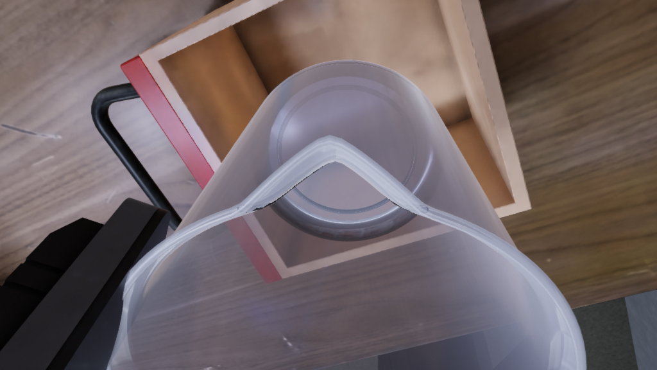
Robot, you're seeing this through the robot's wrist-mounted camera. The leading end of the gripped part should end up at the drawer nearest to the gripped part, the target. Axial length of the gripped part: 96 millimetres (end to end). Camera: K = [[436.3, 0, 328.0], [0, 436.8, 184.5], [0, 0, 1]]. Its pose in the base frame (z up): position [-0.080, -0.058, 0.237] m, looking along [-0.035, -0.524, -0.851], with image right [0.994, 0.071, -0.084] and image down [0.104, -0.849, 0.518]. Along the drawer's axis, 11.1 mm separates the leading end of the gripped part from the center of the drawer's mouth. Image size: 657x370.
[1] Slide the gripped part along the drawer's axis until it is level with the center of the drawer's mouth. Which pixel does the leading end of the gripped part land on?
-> (347, 139)

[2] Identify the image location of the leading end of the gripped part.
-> (346, 152)

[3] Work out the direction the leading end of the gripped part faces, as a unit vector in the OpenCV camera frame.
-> [0.05, -0.48, 0.88]

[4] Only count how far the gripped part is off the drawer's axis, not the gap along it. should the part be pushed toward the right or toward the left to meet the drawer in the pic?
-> toward the left

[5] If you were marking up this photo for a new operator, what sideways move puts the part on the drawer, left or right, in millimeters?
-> Left, 0.7 mm

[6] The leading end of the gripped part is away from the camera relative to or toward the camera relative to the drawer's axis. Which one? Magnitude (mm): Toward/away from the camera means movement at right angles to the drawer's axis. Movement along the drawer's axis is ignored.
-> away, 1.4 mm

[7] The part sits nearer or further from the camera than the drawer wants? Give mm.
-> Further, 1.4 mm.

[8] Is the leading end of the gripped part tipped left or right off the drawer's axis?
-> left

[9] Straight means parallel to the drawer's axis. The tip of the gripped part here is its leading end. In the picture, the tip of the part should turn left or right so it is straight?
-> right

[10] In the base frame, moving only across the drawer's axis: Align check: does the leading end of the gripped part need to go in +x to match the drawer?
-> no

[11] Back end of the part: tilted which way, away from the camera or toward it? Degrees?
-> Toward the camera, 3°

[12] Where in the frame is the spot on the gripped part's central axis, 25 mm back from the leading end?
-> (345, 186)

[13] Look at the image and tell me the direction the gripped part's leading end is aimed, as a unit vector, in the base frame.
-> [-0.03, -0.05, -1.00]

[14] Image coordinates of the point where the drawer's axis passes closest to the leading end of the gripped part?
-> (344, 149)

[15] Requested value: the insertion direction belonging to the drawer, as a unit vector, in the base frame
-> [0.00, 0.00, -1.00]

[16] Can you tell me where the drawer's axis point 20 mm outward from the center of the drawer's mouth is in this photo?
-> (343, 161)

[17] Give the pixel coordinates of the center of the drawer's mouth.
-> (346, 135)
